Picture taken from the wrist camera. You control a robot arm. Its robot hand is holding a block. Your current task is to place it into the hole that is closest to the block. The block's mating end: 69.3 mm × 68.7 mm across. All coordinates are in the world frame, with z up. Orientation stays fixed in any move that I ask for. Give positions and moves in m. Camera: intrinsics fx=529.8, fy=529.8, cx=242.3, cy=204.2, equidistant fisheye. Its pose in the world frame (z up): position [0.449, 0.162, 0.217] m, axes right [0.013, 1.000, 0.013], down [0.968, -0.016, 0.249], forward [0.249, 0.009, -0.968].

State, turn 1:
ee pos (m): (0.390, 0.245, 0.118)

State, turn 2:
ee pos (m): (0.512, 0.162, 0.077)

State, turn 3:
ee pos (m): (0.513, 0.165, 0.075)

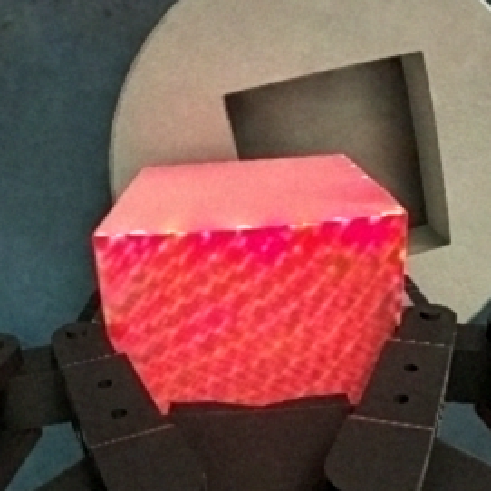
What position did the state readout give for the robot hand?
(0.513, 0.165, 0.075)
